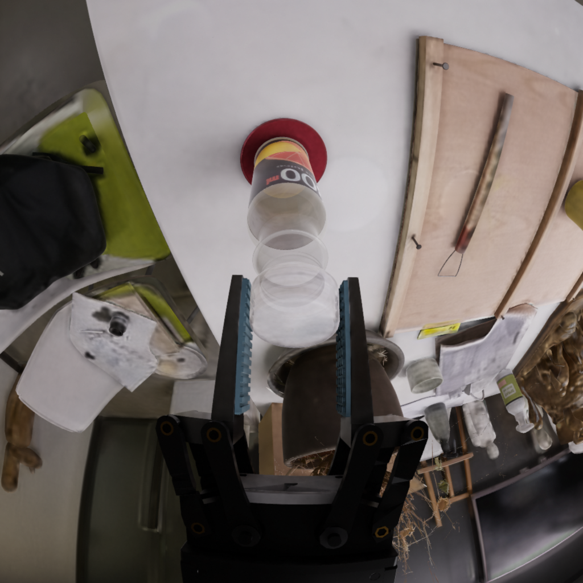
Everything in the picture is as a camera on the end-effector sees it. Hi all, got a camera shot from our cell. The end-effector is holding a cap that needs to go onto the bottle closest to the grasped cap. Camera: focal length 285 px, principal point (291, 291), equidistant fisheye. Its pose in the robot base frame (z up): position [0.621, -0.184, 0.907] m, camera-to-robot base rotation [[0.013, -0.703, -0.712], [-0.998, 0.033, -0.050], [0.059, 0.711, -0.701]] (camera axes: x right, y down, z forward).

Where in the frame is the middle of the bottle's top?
(292, 281)
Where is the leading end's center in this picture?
(294, 292)
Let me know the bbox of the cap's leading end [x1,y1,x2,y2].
[250, 260, 338, 317]
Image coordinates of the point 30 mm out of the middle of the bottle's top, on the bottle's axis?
(296, 329)
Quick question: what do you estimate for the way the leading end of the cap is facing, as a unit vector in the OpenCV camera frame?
[0.01, -0.76, 0.64]
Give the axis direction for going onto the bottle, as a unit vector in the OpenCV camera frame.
[-0.06, -0.71, 0.70]
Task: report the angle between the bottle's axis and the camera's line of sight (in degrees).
44
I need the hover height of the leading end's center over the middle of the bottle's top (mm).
8.8
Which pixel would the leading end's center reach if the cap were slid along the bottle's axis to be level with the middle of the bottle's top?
(293, 279)
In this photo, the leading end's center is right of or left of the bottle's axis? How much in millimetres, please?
0.7 mm right
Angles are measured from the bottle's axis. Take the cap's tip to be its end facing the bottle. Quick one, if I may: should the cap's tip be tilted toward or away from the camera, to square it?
Away
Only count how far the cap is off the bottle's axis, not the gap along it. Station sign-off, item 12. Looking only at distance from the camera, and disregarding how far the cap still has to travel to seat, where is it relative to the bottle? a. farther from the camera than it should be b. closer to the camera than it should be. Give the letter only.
b
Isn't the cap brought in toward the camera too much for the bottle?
Yes
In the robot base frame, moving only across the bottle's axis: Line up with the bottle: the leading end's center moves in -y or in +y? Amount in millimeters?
0.5 mm +y
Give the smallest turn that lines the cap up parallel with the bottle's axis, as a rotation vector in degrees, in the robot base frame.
[4, 5, 0]
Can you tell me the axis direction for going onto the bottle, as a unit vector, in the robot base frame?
[0.00, 0.00, -1.00]
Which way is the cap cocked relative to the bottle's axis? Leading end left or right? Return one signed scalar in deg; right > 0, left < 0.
4
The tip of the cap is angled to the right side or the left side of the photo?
It is angled to the right side.
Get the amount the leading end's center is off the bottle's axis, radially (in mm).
1.7
